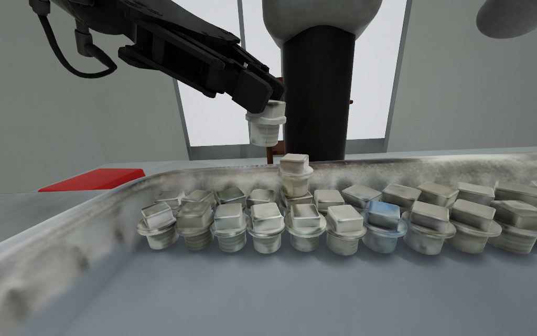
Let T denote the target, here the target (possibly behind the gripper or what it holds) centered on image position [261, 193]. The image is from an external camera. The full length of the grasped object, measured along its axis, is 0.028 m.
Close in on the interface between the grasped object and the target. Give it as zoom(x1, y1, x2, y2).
zoom(190, 70, 340, 220)
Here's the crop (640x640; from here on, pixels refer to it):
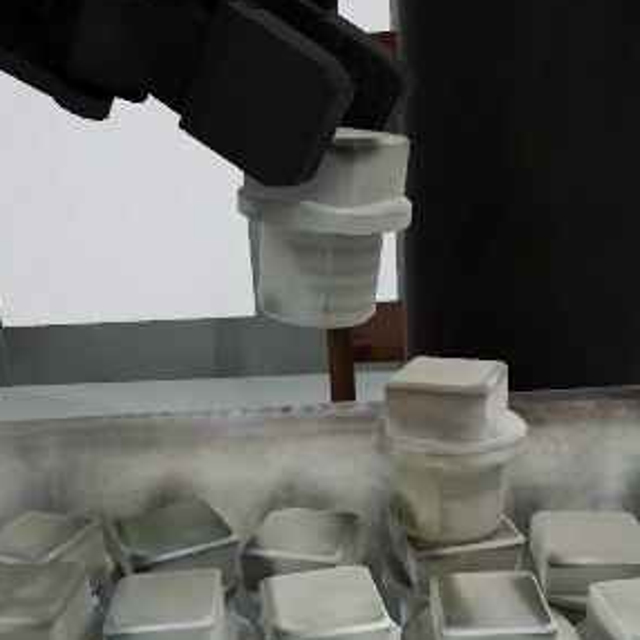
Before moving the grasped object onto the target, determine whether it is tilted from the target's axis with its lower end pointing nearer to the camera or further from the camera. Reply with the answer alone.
further
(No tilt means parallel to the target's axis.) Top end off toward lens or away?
toward
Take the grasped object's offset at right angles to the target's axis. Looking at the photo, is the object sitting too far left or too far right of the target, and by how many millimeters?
Too far right, 4.7 mm
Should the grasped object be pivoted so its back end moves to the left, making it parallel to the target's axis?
yes
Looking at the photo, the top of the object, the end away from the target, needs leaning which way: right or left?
left
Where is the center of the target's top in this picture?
(303, 527)
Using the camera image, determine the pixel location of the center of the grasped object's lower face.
(316, 310)
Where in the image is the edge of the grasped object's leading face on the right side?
(374, 314)
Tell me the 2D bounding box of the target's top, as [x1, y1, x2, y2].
[237, 502, 364, 557]
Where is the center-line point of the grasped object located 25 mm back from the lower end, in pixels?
(328, 154)
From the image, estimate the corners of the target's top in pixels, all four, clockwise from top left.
(275, 502), (364, 510), (336, 557), (237, 546)
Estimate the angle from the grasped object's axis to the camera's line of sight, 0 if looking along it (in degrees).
72.9°
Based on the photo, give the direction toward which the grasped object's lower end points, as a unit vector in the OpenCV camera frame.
[-0.08, 0.90, 0.42]
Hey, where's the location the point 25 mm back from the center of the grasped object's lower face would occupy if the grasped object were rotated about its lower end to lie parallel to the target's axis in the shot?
(306, 153)
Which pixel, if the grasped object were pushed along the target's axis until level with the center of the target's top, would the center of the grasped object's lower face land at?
(329, 526)
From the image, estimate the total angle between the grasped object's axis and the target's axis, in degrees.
9.4°
